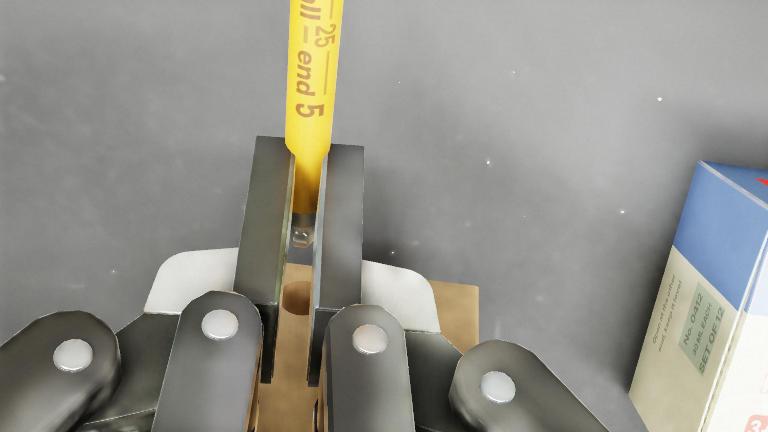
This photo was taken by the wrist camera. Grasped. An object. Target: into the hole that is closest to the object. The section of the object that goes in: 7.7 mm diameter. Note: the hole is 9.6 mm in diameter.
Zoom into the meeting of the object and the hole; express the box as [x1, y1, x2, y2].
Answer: [160, 80, 440, 360]
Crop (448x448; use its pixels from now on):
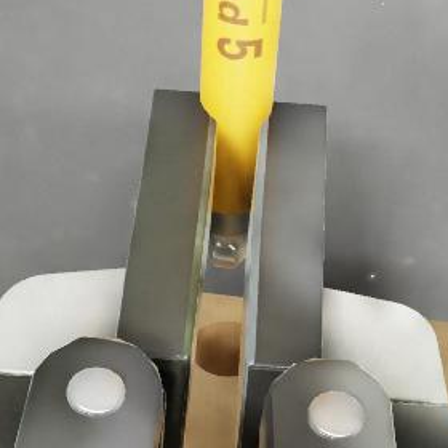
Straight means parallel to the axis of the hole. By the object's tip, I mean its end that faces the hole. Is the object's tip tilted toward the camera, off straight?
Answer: No.
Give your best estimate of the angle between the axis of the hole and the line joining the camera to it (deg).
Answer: 40°
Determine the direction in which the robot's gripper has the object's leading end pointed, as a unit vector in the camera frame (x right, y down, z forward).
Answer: [-0.11, 0.67, 0.74]
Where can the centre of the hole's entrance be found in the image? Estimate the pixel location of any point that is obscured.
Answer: [227, 348]
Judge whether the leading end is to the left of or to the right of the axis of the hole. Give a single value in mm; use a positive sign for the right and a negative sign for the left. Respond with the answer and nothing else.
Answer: -0.7
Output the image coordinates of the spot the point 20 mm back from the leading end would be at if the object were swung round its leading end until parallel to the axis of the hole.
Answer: [232, 129]
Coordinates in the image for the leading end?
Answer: [226, 256]
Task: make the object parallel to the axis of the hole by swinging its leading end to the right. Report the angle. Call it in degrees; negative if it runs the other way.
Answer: 1
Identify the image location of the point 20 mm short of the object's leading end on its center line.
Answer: [233, 136]
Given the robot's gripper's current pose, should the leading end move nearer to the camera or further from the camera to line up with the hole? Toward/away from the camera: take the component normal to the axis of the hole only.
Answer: further
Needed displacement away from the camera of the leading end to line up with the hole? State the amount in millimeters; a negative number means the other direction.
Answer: 3.9
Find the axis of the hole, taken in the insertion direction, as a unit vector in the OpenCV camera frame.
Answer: [-0.10, 0.71, 0.70]
